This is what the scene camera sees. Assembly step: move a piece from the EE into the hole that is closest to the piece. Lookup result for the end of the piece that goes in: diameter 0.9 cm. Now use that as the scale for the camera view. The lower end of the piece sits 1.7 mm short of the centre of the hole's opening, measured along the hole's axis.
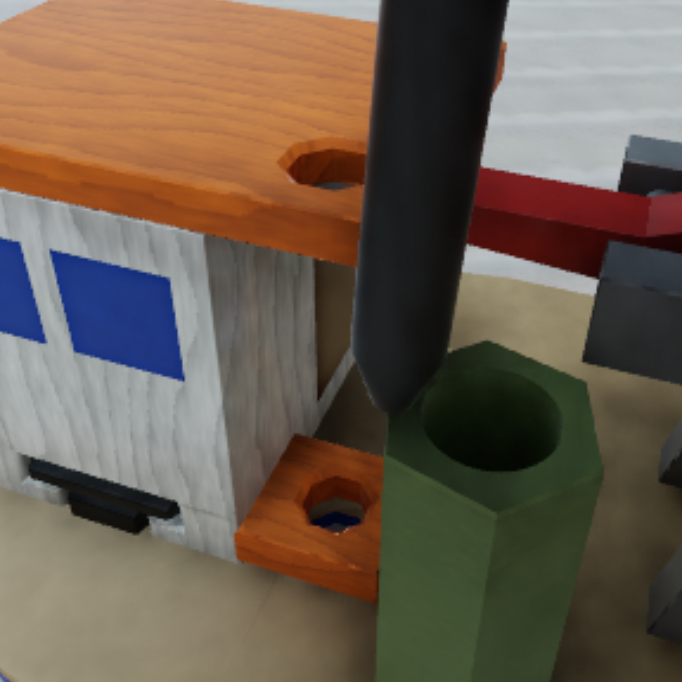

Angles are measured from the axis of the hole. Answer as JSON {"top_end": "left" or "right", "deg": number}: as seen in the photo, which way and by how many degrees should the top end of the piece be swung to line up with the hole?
{"top_end": "left", "deg": 3.5}
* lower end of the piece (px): (392, 400)
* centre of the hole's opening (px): (491, 416)
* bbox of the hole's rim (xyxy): [420, 367, 563, 472]
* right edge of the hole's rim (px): (563, 423)
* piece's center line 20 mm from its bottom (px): (414, 226)
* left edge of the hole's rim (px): (420, 409)
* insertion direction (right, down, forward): [-0.04, 0.82, 0.57]
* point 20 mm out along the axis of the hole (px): (515, 247)
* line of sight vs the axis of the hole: 45.0°
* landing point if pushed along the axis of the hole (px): (391, 412)
